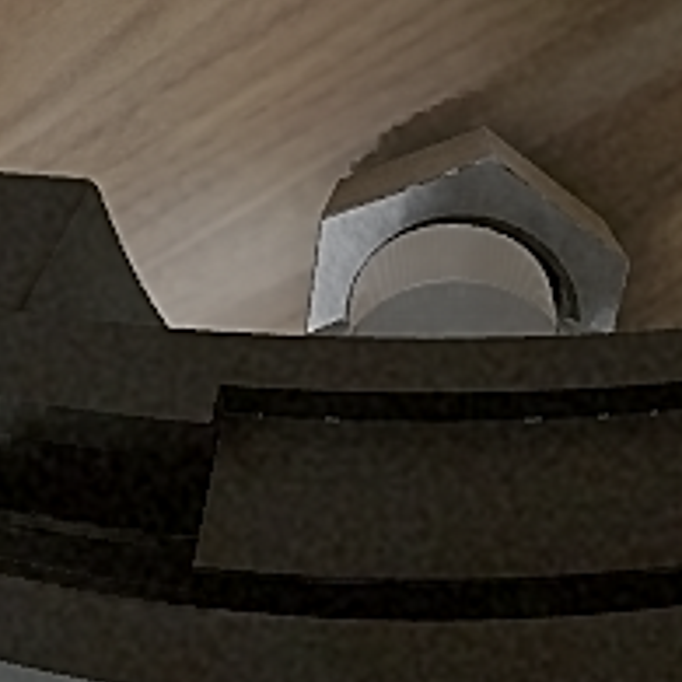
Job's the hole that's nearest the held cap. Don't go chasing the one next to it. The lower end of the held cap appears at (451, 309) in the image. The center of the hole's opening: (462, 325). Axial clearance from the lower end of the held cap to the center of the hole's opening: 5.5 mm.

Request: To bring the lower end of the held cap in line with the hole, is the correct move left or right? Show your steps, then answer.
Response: Leading end at (451, 309), hole at (462, 325)
Gap along the axis ≈ 5.5 mm
Pushed straight in, it lands at (451, 298)
Its miss has a component of 9.5 px left
Scale that way ≈ 5.22 px/mm
Offset = 9.5 / 5.22 = 1.8 mm
Final answer: right

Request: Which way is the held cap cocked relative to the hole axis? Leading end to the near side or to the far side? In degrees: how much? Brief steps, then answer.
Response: If it were straight, the held cap would be seen about 22° from end-on
It's seen about 35° from end-on
Its back end leans 35 - 22 = 13° to the far side, so its leading end points to the near side
Final answer: 13 degrees to the near side

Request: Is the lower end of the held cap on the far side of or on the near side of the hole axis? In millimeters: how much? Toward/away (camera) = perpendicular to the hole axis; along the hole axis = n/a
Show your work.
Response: Leading end at (451, 309), hole at (462, 325)
Gap along the axis ≈ 5.5 mm
Pushed straight in, it lands at (451, 298)
Its miss has a component of 27.4 px to the near side
Scale that way ≈ 4.71 px/mm
Offset = 27.4 / 4.71 = 5.8 mm
Final answer: 5.8 mm to the near side

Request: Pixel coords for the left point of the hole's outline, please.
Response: (354, 328)

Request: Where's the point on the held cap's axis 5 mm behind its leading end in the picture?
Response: (452, 324)

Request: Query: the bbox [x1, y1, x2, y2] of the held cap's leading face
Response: [351, 223, 551, 384]

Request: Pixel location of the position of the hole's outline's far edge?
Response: (466, 417)

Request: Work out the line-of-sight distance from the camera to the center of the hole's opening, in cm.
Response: 17.7 cm

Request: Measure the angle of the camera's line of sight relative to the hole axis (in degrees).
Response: 23
